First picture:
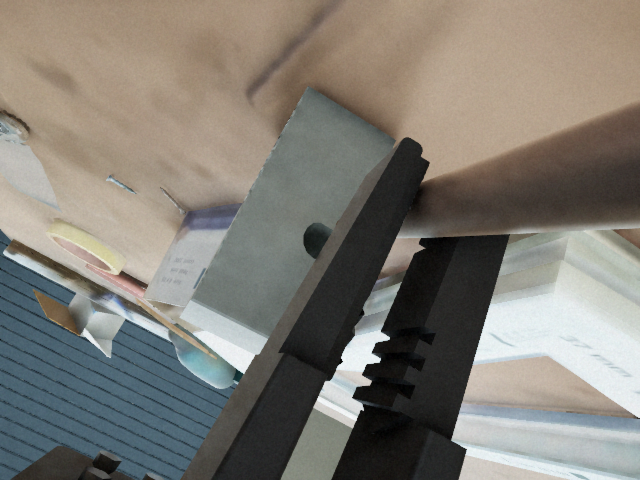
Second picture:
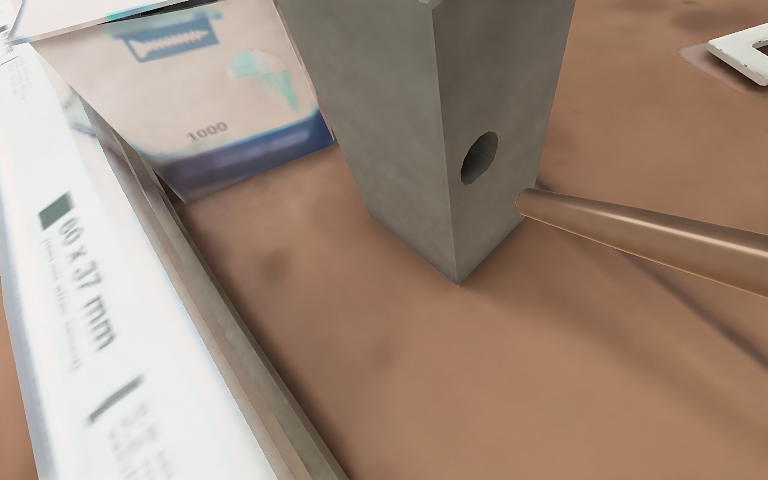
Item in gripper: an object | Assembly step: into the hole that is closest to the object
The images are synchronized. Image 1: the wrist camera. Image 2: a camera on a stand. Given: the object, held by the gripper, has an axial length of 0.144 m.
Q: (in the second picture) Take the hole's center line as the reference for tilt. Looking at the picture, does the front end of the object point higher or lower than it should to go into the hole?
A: lower

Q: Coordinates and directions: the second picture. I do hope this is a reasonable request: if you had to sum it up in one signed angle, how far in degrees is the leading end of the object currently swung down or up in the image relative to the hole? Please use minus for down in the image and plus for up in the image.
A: -13°

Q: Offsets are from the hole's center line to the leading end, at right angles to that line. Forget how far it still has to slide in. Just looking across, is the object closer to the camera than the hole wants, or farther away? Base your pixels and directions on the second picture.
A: farther away

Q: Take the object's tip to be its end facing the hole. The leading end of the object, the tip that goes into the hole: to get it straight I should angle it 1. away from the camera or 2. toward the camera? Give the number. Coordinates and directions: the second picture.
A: 2
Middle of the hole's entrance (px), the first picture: (320, 241)
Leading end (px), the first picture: (343, 227)
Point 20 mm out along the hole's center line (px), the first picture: (342, 224)
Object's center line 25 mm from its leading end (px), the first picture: (361, 223)
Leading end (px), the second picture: (519, 199)
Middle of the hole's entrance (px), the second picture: (480, 158)
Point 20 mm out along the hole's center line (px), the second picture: (561, 202)
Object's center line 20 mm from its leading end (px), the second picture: (623, 227)
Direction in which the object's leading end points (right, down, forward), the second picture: [-0.60, -0.32, 0.73]
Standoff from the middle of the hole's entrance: 12 mm
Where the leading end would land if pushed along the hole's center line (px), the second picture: (473, 173)
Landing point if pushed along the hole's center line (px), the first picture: (329, 237)

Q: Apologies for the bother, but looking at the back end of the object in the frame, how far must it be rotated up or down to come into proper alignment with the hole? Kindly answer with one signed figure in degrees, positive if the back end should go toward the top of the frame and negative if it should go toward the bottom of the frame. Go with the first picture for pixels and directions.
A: +15°

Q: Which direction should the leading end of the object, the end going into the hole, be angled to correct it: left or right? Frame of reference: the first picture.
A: left
